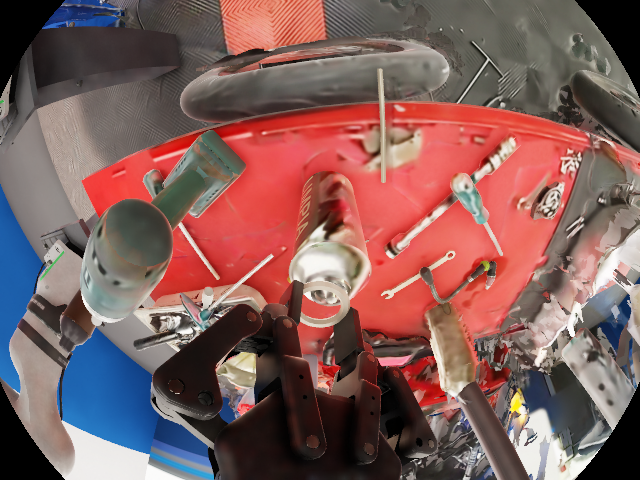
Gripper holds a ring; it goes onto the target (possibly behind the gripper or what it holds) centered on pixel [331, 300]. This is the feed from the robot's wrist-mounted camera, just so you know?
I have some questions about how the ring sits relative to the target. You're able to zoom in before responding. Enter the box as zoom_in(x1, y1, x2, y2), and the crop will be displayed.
zoom_in(280, 270, 380, 370)
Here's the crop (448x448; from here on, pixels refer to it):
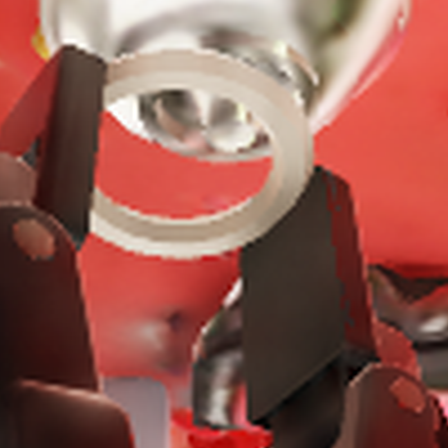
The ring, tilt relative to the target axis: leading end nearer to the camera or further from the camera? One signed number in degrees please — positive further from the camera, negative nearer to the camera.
+10.8
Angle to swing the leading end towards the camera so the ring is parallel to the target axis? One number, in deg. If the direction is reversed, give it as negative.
+10.8
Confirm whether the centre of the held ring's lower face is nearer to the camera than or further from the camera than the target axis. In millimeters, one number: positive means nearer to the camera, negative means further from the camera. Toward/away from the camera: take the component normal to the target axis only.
+4.4
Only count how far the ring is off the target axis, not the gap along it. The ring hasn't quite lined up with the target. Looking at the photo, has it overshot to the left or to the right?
It has overshot to the left.
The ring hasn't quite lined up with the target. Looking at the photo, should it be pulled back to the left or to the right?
It should be pulled back to the right.
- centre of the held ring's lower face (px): (178, 147)
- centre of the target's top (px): (229, 135)
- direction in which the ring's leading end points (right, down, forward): [0.02, -0.45, 0.89]
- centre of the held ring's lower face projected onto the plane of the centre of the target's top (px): (178, 118)
